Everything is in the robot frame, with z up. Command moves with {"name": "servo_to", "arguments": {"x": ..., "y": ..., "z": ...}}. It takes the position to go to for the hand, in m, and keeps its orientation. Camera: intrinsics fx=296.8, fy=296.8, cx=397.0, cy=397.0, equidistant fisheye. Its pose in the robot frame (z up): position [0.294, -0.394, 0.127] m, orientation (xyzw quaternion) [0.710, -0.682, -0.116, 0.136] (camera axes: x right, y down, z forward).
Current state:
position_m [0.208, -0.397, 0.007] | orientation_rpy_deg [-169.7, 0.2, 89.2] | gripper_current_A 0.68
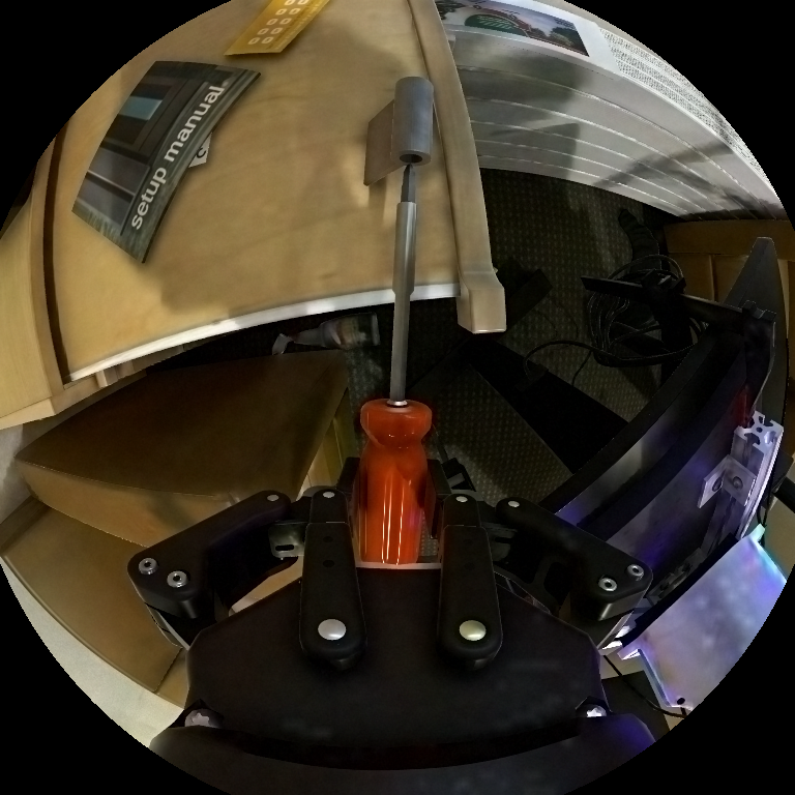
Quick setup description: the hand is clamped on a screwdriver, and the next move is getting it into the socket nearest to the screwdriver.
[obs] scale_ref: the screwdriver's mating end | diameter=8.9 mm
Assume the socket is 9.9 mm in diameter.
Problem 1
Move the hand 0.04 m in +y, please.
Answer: {"name": "servo_to", "arguments": {"x": 0.208, "y": -0.357, "z": 0.007}}
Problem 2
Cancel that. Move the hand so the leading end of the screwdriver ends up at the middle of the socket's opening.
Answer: {"name": "servo_to", "arguments": {"x": 0.210, "y": -0.397, "z": 0.010}}
